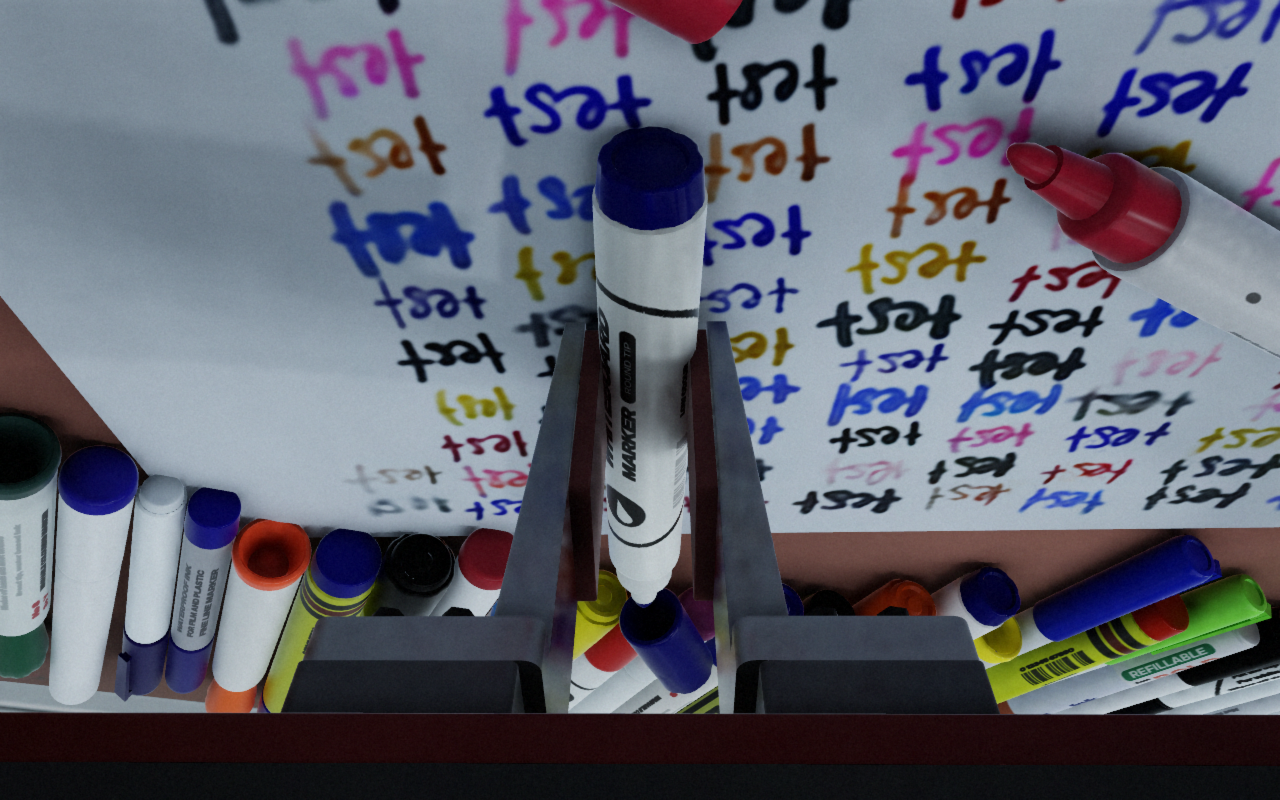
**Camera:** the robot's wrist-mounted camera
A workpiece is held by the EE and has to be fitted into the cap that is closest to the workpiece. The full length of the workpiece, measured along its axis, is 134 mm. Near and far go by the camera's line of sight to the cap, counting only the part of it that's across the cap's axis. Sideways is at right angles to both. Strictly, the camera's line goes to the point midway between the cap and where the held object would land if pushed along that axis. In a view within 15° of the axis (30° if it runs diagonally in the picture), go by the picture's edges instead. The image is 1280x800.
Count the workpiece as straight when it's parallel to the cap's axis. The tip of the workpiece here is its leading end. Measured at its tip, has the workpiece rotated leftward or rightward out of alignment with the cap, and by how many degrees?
Leftward, 15°

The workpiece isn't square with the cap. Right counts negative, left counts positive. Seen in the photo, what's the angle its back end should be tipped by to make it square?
15°

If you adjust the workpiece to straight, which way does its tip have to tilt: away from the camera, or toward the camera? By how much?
Toward the camera, 10 degrees
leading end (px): (643, 605)
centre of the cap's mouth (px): (649, 615)
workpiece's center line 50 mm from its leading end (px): (645, 493)
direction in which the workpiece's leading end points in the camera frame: [0.00, 0.62, 0.79]
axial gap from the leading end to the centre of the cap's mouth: 5.3 mm
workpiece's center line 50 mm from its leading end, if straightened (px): (569, 497)
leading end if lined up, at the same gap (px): (643, 605)
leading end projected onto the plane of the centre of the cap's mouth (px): (650, 614)
